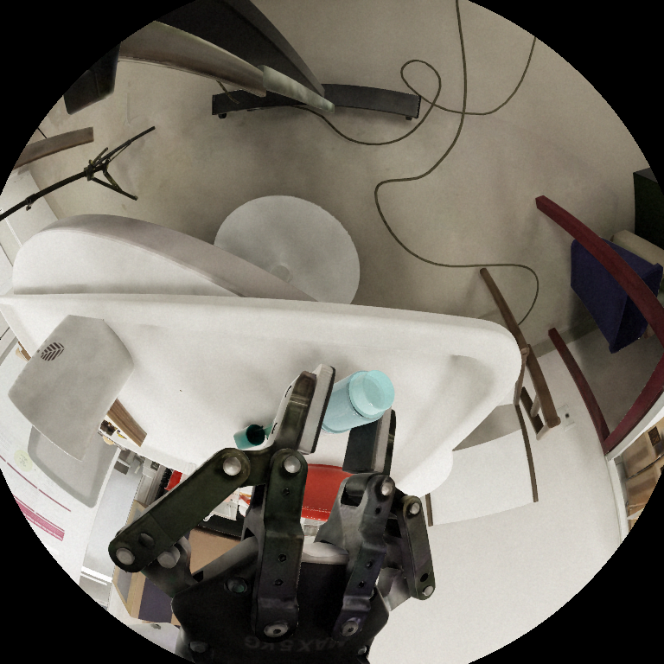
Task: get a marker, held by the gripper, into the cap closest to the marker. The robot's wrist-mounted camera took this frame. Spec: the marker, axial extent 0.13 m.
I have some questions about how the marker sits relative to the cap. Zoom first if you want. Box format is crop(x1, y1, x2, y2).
crop(230, 390, 330, 490)
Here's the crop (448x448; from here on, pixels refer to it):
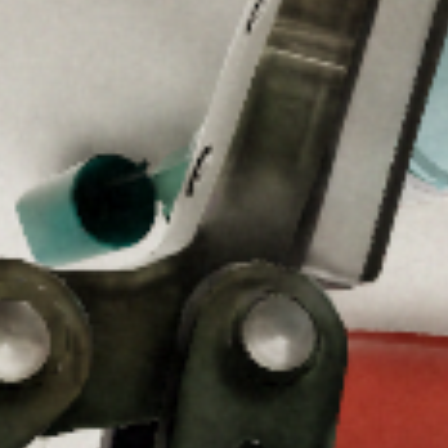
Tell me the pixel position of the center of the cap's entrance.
(115, 201)
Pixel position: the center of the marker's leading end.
(188, 192)
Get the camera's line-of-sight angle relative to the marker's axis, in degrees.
18°
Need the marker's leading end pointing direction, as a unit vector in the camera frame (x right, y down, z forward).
[-0.50, 0.46, 0.73]
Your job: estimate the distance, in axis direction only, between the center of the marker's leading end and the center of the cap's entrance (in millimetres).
10 mm
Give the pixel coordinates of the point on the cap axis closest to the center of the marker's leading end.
(140, 191)
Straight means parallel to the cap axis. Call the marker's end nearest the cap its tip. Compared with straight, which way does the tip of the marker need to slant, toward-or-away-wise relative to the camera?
Toward the camera
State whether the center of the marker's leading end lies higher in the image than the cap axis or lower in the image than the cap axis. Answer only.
lower
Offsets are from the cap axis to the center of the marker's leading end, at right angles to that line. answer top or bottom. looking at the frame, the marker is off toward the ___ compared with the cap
bottom
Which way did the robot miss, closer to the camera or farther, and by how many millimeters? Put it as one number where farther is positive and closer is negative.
+9 mm
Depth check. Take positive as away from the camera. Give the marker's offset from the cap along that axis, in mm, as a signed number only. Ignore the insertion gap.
+9
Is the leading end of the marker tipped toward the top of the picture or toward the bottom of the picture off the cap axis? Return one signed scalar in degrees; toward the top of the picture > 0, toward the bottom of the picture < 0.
0
